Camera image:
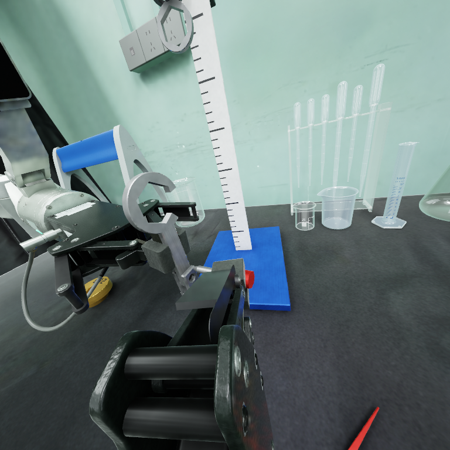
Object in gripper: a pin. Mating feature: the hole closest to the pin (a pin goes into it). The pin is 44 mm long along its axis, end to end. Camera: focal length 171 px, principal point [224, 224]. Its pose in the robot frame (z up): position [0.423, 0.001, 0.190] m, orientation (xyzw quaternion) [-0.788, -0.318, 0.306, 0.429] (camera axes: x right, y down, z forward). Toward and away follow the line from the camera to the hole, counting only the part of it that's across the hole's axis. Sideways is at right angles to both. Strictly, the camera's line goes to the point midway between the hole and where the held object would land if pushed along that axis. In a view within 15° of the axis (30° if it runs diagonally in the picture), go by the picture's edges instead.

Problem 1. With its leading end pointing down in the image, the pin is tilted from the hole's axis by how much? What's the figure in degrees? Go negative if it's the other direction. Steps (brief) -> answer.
Leading end at [194, 268]
30 mm back along its center line: [231, 275]
If it were straight, that would be at [230, 279]
The difference has a component of 3.5 px up in the image
At about 1.66 px/mm, that's 3.5 / 1.66 = 2.1 mm
Its tail end leans asin(2.1 / 30) = 4° that way, so its leading end points down in the image
Answer: +4
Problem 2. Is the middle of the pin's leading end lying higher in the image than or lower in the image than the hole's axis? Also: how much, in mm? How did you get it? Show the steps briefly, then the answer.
Leading end at [194, 268], hole at [192, 277]
Gap along the axis ≈ 2.0 mm
Pushed straight in, it lands at [192, 267]
Its miss has a component of 9.7 px up in the image
Scale that way ≈ 1.45 px/mm
Offset = 9.7 / 1.45 = 6.7 mm
Answer: higher, 6.7 mm
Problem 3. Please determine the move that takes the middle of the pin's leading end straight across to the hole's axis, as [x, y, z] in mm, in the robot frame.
[0.9, -2.9, -7.3]
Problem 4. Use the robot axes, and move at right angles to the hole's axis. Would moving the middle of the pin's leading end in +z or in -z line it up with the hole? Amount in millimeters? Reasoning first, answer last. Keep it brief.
Move down in the image ≈ 6.7 mm, along [0.27, -0.76, -0.59]
Move away from the camera ≈ 4.1 mm, along [-0.23, 0.54, -0.81]
z: 6.7 × -0.59 + 4.1 × -0.81 = -7.3 mm
Answer: -z, 7.3 mm
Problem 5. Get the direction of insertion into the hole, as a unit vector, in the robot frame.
[-0.93, -0.35, 0.03]
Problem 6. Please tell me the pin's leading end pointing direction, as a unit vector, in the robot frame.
[-0.91, -0.40, -0.02]
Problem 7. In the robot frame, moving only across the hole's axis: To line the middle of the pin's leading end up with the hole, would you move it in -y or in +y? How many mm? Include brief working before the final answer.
Move down in the image ≈ 6.7 mm, along [0.27, -0.76, -0.59]
Move away from the camera ≈ 4.1 mm, along [-0.23, 0.54, -0.81]
y: 6.7 × -0.76 + 4.1 × 0.54 = -2.9 mm
Answer: -y, 2.9 mm
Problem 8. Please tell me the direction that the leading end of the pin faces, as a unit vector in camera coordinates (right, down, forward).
[-0.86, -0.03, 0.50]
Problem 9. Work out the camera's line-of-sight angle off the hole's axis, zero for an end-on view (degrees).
52°
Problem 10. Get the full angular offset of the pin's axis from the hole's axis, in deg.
4°
